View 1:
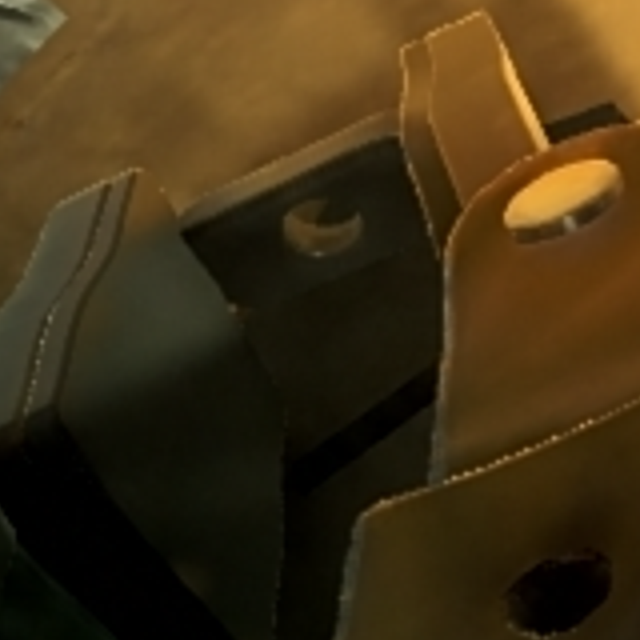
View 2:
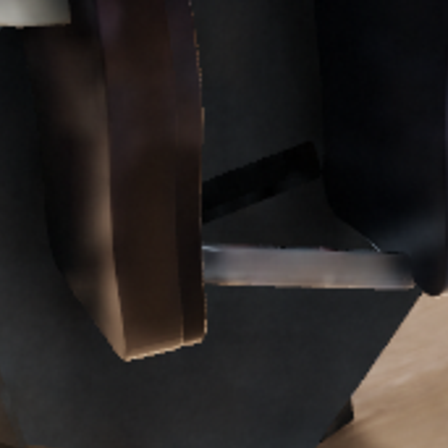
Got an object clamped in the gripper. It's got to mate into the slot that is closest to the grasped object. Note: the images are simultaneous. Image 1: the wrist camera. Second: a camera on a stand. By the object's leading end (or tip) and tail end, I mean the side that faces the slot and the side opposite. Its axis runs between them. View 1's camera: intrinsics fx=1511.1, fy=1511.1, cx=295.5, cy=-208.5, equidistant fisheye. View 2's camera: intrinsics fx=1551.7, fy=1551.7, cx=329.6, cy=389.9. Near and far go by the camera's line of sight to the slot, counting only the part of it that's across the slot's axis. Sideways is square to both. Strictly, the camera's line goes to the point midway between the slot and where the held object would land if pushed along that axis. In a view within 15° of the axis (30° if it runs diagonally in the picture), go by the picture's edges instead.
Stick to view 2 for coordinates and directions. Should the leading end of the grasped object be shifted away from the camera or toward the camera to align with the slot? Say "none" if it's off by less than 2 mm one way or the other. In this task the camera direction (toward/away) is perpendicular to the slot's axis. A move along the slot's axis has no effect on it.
none
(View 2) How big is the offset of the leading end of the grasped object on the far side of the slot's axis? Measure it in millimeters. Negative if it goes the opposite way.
-1.3
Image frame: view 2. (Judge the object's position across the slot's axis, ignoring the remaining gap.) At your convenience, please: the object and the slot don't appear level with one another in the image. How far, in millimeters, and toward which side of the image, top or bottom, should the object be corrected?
Toward the top, 5.3 mm
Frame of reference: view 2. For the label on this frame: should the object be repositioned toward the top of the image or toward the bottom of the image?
Top
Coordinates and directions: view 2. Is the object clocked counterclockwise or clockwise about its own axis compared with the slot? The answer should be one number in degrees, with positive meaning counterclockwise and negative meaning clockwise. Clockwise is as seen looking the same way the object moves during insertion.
-22
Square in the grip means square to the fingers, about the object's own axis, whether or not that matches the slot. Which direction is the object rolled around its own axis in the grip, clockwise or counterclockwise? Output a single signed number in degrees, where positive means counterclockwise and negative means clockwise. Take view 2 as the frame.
-13
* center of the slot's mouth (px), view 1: (424, 388)
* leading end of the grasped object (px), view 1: (365, 254)
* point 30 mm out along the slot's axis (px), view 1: (165, 137)
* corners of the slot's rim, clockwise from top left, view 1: (289, 466), (547, 275), (565, 302), (300, 497)
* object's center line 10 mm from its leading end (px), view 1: (281, 169)
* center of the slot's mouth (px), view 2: (210, 200)
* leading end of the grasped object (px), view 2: (252, 262)
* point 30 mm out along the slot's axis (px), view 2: (408, 196)
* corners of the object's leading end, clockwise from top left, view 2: (138, 239), (359, 249), (357, 283), (136, 276)
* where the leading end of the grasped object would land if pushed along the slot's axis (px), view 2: (197, 259)
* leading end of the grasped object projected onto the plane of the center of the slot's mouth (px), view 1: (438, 328)
